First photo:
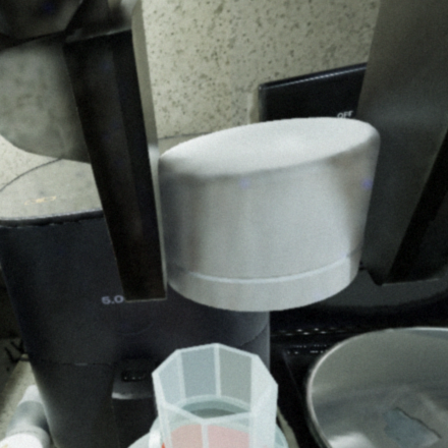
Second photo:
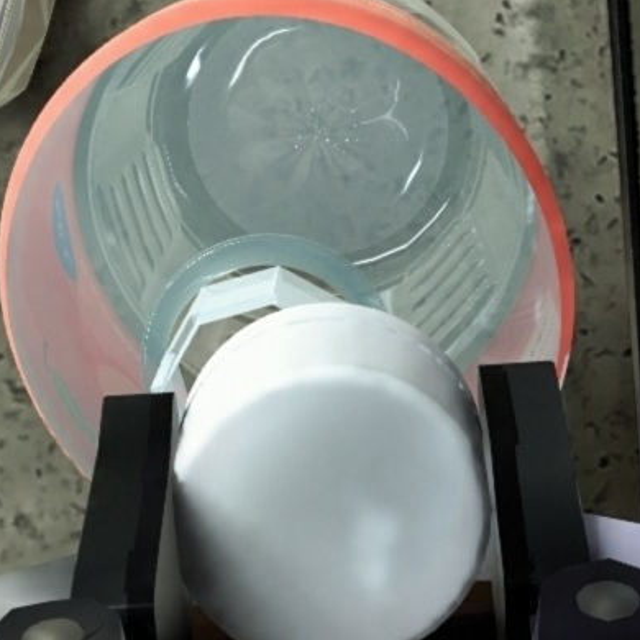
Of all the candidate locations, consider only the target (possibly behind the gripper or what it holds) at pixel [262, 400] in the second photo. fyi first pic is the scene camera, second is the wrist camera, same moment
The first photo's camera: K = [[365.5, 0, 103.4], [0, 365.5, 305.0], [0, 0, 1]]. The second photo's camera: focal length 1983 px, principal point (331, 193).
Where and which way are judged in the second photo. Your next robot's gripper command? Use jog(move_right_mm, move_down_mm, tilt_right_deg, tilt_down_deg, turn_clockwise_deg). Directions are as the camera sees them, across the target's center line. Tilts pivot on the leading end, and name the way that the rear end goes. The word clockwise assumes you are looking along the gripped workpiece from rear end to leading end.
jog(-8.2, 1.6, 1, -4, 0)
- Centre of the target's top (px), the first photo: (210, 378)
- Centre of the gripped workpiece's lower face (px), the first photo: (252, 262)
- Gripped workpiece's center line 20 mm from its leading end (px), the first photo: (253, 143)
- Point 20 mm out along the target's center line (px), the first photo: (206, 297)
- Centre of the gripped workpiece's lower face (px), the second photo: (331, 447)
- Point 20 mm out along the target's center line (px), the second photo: (253, 446)
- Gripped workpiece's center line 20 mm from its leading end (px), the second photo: (325, 520)
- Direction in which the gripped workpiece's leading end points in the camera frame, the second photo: [0.03, -0.21, 0.98]
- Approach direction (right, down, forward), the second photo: [0.01, -0.14, 0.99]
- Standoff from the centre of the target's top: 25.9 mm
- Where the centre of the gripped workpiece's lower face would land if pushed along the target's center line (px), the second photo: (333, 387)
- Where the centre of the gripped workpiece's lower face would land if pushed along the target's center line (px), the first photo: (251, 374)
